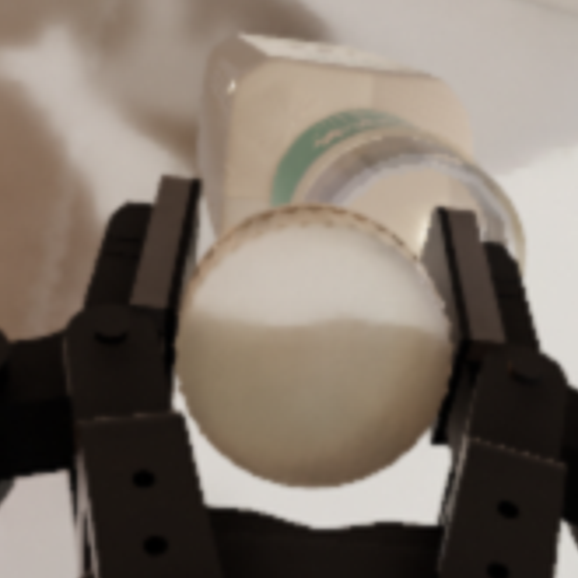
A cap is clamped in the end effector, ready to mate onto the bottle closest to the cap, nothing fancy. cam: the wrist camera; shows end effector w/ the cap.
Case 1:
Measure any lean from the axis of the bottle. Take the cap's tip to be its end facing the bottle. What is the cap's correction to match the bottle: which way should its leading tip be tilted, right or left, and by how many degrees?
Left, 5 degrees
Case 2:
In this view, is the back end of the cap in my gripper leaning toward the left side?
Yes
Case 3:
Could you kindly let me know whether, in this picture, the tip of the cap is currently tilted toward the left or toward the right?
The tip is tilted toward the right.
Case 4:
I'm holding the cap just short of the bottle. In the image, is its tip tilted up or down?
Down
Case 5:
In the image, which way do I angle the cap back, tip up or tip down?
Tip up
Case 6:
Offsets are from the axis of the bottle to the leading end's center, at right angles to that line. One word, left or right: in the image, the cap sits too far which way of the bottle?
left
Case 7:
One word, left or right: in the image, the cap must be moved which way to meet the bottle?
right
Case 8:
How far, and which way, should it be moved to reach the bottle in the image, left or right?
21.2 mm right
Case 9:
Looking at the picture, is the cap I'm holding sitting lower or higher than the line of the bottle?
lower
